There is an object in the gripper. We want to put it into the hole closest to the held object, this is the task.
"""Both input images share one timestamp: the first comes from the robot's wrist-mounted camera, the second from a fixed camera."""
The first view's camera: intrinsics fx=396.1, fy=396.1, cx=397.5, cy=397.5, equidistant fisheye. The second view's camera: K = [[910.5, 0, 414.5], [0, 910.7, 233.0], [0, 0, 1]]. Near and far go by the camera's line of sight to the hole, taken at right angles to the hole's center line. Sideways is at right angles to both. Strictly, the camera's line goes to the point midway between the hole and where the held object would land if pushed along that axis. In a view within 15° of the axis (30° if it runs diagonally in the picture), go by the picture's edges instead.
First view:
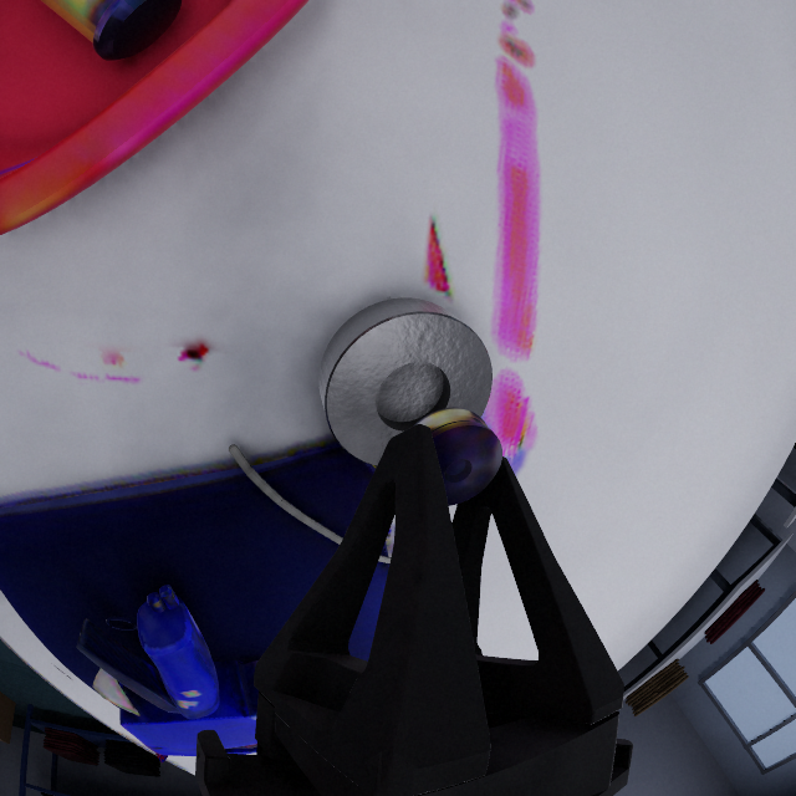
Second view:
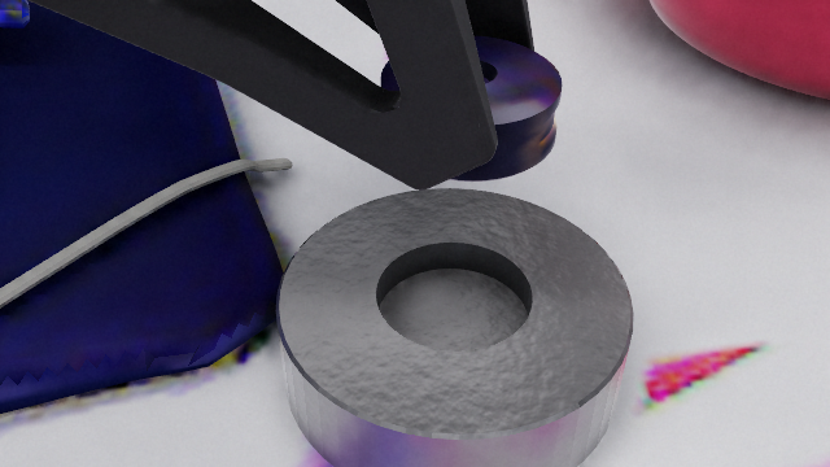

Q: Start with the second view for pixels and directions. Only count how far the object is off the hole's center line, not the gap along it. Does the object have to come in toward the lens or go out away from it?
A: in

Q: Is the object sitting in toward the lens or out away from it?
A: out

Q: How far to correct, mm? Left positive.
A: 1.0 mm

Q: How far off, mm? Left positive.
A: -1.0 mm
